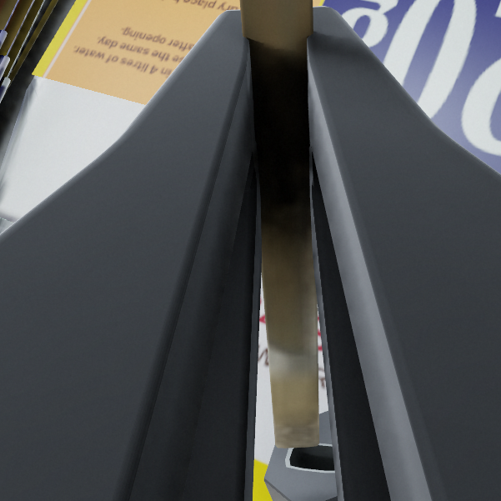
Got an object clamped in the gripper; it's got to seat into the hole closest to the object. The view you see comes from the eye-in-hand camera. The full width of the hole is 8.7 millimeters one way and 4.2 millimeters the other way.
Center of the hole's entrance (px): (317, 457)
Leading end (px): (297, 441)
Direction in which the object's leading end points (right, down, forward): [0.00, 0.75, 0.66]
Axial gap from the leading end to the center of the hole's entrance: 12.7 mm
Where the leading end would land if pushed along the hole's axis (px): (317, 493)
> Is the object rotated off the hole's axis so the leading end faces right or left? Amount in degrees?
9° left
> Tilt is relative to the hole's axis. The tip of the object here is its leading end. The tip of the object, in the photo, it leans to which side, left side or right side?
left
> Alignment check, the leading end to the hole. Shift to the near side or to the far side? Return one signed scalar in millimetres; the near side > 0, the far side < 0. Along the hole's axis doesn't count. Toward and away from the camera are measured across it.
-5.8
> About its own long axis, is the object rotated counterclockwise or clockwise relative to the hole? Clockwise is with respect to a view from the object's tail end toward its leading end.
Counterclockwise
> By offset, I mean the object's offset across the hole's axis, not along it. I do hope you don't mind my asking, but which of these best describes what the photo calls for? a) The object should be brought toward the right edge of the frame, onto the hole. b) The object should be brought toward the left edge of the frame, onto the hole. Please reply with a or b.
a
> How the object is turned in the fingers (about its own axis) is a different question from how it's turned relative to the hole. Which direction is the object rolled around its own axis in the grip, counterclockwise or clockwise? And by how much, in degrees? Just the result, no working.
0°
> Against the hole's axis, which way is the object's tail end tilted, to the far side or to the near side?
Near side
